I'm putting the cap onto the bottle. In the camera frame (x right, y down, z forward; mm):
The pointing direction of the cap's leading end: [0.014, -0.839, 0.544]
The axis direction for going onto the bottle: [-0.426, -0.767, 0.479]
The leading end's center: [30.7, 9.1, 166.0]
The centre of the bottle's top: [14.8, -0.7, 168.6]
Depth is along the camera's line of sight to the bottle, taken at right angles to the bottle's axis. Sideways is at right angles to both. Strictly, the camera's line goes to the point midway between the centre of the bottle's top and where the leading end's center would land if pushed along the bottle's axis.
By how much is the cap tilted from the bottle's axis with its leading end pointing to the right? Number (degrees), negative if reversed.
24
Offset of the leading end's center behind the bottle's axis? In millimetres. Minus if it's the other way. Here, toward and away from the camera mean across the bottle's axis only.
7
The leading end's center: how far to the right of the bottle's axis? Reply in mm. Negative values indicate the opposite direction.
8
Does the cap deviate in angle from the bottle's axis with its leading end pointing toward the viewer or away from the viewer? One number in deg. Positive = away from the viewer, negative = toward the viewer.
11
